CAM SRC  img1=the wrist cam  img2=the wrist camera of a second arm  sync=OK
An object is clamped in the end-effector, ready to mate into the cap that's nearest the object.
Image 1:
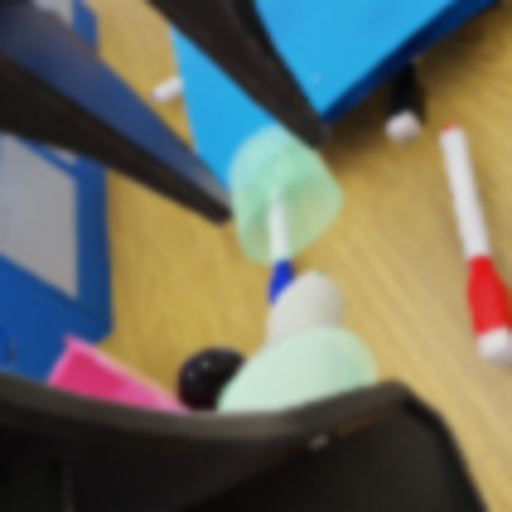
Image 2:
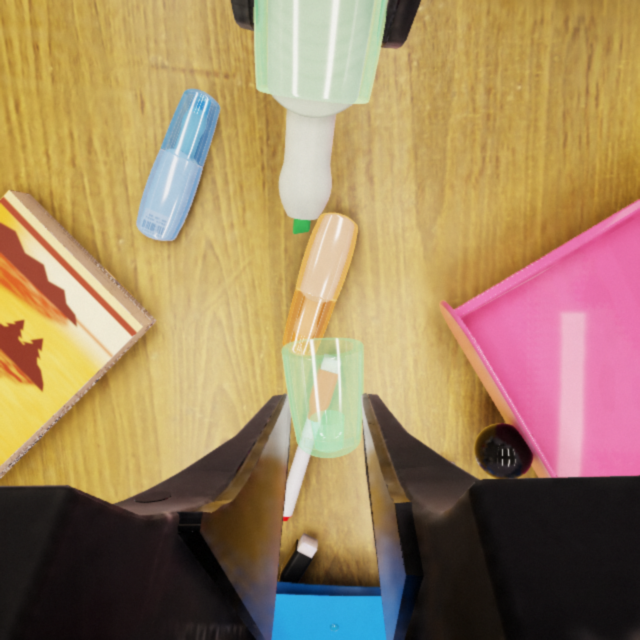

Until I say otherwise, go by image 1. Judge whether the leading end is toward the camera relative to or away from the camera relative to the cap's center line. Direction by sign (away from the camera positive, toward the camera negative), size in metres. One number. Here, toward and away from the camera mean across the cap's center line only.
-0.0089

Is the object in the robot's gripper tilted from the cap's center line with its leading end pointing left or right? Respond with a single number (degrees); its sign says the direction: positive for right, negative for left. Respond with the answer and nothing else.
14

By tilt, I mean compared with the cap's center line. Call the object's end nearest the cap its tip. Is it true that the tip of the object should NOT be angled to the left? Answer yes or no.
no

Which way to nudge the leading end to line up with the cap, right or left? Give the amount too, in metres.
Right, 0.0001 m

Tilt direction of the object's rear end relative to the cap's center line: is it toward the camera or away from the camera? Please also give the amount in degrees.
Toward, 8 degrees

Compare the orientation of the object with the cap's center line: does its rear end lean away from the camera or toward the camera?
Toward
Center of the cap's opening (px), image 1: [291, 220]
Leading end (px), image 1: [312, 275]
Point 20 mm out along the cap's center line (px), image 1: [310, 267]
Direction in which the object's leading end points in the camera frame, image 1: [0.08, -0.41, 0.91]
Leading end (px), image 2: [300, 234]
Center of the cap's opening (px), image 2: [322, 347]
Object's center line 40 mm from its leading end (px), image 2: [316, 61]
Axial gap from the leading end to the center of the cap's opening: 0.0361 m
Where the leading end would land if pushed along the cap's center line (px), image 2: [310, 359]
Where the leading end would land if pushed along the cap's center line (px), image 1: [277, 186]
